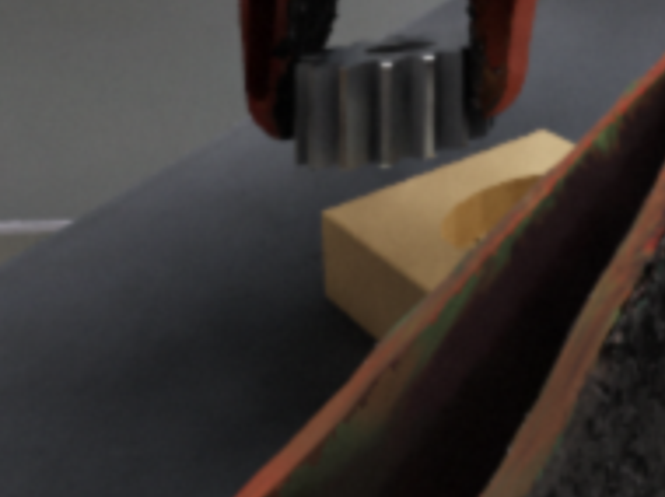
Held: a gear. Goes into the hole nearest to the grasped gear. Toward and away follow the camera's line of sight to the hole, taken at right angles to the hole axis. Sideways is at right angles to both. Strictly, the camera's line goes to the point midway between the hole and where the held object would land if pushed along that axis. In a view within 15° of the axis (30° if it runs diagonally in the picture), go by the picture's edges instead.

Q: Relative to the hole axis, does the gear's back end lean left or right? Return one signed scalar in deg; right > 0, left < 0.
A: +2
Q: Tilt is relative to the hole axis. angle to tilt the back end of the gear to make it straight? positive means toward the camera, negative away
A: +9°
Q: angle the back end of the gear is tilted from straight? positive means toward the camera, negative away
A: -9°
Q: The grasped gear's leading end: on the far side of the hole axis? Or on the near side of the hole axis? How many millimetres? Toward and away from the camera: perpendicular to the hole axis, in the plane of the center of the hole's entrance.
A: Can't tell exactly from this view: somewhere between 29.0 mm to the near side and 19.0 mm to the near side. I'd look again from closer, or from another side.
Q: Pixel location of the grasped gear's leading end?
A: (400, 142)
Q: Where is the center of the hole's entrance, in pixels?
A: (525, 208)
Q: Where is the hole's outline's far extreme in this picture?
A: (520, 177)
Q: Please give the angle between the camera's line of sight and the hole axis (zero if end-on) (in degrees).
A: 62°
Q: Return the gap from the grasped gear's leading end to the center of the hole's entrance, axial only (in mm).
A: 38.0 mm
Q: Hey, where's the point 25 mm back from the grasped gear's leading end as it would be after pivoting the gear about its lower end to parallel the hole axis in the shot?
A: (396, 52)
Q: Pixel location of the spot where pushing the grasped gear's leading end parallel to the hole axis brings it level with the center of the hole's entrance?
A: (405, 275)
